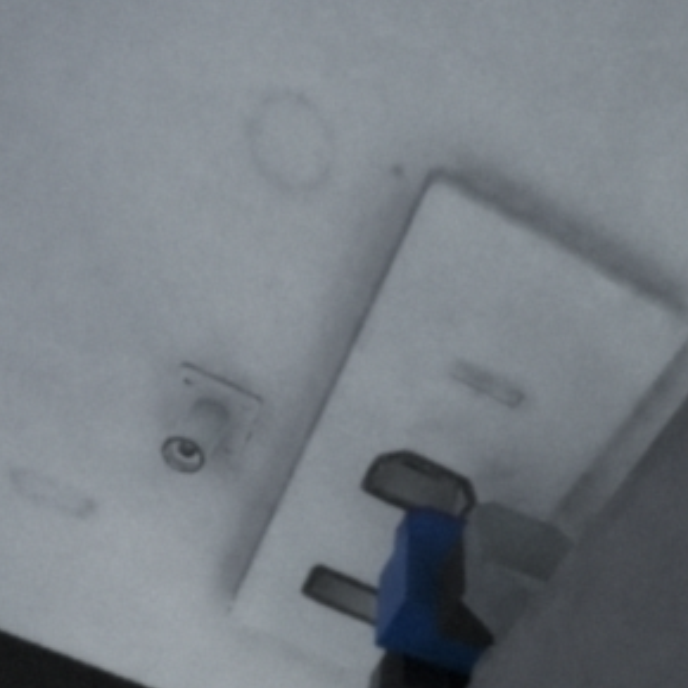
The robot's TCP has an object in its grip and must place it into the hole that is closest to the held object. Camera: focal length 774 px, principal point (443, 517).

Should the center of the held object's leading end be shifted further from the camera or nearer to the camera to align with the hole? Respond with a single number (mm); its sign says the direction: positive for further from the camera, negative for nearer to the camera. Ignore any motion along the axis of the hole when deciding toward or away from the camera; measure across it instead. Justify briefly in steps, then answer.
Leading end at (448, 531), hole at (423, 489)
Gap along the axis ≈ 16.6 mm
Pushed straight in, it lands at (457, 479)
Its miss has a component of 16.2 px nearer to the camera
Scale that way ≈ 3.97 px/mm
Offset = 16.2 / 3.97 = 4.1 mm
=> 4.1
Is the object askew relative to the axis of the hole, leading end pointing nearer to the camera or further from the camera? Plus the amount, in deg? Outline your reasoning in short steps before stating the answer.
If it were straight, the object would be seen about 40° from end-on
It's seen about 41° from end-on
Its rear end leans 41 - 40 = 1° further from the camera, so its leading end points nearer to the camera
=> 1° nearer
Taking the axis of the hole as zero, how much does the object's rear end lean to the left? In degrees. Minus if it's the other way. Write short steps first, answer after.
Leading end at (448, 531)
20 mm back along its center line: (449, 611)
If it were straight, that would be at (434, 607)
The difference has a component of 15.2 px to the right
At about 6.06 px/mm, that's 15.2 / 6.06 = 2.5 mm
Its rear end leans asin(2.5 / 20) = 7° that way, so its leading end points to the left
=> -7
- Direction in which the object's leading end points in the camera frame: [-0.01, -0.65, 0.76]
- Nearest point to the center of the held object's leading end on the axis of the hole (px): (411, 540)
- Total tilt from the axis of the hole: 7°
